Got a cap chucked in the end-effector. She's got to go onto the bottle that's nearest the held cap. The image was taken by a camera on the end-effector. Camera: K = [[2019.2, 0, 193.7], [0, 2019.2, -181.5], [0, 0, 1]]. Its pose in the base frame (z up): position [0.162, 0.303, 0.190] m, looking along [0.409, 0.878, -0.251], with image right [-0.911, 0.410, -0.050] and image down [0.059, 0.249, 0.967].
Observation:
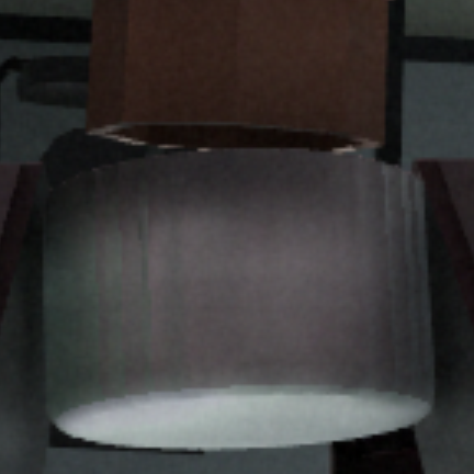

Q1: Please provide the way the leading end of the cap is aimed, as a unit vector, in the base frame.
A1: [0.15, 0.13, -0.98]
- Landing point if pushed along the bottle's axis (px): [237, 130]
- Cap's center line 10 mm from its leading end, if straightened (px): [227, 336]
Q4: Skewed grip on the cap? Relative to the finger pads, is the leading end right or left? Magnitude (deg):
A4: 1 degree left
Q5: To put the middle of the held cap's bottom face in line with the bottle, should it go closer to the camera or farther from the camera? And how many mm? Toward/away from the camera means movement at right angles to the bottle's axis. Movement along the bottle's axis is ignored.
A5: Can't tell exactly from this view: probably between 1.0 mm closer and 11.0 mm farther. A closer look or another angle would help.
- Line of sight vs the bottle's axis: 84 degrees
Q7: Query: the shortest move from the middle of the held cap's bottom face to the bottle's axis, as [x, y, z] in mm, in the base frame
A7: [2.9, 6.4, 0.0]
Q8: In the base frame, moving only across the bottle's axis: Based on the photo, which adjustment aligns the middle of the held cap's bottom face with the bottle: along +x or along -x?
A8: +x
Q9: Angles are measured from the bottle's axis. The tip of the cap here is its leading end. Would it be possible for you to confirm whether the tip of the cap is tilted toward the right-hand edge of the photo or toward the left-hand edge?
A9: It is tilted toward the left-hand edge.
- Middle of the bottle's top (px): [235, 139]
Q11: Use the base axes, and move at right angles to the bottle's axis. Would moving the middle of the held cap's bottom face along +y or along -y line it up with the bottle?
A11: +y
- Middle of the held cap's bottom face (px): [234, 199]
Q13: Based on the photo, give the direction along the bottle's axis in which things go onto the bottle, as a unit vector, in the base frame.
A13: [0.00, 0.00, -1.00]
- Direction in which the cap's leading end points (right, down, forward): [-0.03, -0.91, 0.42]
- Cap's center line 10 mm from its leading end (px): [239, 334]
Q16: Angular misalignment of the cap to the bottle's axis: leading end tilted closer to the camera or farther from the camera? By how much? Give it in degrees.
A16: 10 degrees farther
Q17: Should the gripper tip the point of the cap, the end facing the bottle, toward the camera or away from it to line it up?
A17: Toward the camera
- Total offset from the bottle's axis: 7.0 mm
